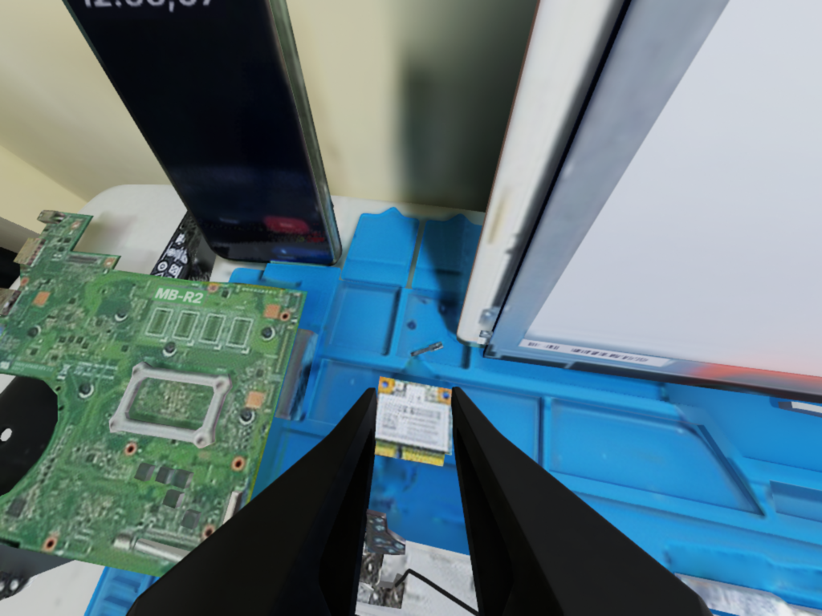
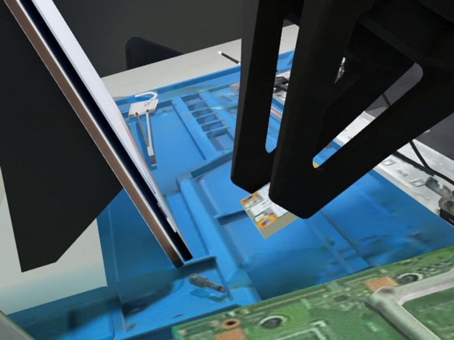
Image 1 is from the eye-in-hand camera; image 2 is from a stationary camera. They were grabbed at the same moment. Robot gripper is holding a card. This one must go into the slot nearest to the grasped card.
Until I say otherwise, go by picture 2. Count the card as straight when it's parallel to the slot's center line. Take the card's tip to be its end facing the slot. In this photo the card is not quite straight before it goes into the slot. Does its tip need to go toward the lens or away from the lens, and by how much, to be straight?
Toward the lens, 2°
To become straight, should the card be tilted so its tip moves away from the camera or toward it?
It should be tilted so its tip moves toward the camera.
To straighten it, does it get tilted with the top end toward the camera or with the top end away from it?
Top away
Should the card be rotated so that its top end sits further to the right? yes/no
yes
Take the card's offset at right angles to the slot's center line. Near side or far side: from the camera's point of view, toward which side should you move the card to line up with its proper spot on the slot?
Far side
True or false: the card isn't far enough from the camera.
True
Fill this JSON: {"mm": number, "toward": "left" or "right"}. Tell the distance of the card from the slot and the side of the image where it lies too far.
{"mm": 5, "toward": "right"}
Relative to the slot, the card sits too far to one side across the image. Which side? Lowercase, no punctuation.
right
